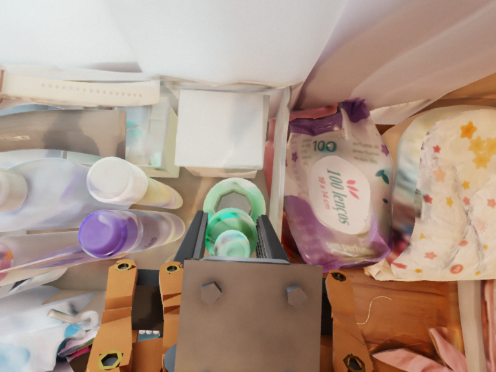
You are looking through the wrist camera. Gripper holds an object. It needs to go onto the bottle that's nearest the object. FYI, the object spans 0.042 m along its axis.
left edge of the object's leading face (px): [206, 232]
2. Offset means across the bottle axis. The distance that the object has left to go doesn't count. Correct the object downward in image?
No
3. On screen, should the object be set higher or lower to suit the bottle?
higher
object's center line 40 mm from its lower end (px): [232, 251]
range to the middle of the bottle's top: 19.4 cm
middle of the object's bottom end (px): [231, 231]
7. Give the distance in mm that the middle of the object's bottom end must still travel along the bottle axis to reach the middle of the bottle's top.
Can't tell exactly when looking along the axis: roughly 1 to 21 mm. A look from the side would settle it.
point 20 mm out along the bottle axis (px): [232, 206]
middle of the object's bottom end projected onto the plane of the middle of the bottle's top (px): [231, 231]
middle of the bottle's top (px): [233, 207]
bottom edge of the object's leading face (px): [230, 255]
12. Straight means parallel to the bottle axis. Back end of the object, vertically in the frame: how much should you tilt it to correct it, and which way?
13°, up
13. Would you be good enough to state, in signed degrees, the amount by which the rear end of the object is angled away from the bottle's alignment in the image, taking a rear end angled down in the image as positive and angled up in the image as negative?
+13°
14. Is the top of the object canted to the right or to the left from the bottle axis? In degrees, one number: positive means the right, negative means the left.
3
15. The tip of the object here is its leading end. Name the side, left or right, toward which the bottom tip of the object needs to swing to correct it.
right
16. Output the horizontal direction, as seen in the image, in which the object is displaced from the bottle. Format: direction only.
left
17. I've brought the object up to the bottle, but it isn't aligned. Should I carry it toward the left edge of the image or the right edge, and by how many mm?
The right edge, 1.4 mm
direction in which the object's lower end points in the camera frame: [-0.08, -0.10, 0.99]
